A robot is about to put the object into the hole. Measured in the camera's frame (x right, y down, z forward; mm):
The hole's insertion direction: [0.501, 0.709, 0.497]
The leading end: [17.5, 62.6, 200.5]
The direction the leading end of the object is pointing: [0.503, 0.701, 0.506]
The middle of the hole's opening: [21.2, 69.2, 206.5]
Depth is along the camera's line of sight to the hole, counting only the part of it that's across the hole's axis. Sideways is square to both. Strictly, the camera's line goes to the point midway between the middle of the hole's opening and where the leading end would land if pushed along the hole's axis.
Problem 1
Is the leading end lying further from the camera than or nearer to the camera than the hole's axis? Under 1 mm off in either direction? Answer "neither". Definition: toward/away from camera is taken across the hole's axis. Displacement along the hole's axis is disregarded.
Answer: nearer

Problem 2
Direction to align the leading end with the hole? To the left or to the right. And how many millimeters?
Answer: left, 0.5 mm

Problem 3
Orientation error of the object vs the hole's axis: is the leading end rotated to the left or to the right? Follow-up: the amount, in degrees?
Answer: 0°
